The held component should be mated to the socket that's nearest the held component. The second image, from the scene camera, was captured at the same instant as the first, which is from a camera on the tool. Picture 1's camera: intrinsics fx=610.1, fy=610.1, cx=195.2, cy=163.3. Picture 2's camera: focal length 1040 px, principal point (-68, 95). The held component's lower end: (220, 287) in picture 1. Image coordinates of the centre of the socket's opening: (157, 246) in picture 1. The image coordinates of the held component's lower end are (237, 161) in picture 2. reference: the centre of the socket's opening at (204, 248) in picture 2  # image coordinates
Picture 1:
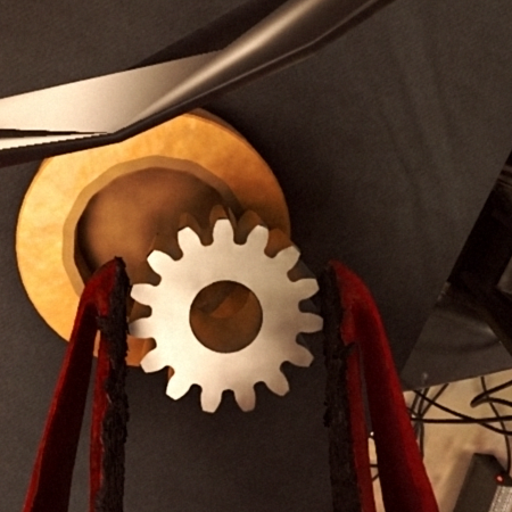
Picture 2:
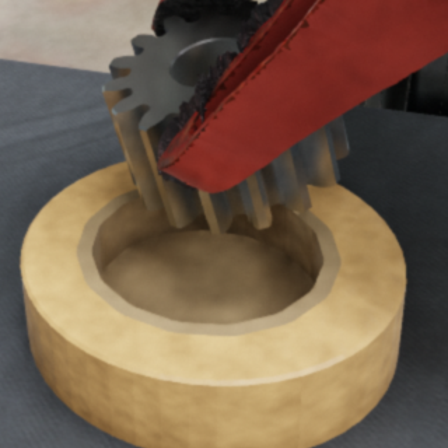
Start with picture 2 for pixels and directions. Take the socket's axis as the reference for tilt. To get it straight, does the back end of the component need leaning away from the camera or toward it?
Away from the camera
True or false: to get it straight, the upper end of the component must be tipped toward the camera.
False
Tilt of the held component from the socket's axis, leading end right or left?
right
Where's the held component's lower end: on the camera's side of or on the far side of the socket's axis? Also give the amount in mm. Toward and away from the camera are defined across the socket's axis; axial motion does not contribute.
far side, 16.0 mm
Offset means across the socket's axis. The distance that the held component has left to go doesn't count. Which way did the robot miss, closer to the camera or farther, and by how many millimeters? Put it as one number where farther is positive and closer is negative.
+16.0 mm
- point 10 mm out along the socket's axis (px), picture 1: (159, 262)
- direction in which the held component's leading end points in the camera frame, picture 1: [-0.01, -0.04, 1.00]
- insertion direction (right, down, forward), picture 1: [-0.11, -0.26, 0.96]
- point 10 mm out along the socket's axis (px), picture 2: (204, 207)
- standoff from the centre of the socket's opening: 10.1 mm
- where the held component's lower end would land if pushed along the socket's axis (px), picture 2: (237, 202)
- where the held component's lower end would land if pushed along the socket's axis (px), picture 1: (214, 271)
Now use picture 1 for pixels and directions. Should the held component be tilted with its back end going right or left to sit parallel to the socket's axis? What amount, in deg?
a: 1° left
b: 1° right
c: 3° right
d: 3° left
c
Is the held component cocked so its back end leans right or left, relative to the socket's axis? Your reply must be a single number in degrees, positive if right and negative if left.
-3
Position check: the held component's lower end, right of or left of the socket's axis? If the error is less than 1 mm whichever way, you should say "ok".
right
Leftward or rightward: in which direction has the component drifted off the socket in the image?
Rightward
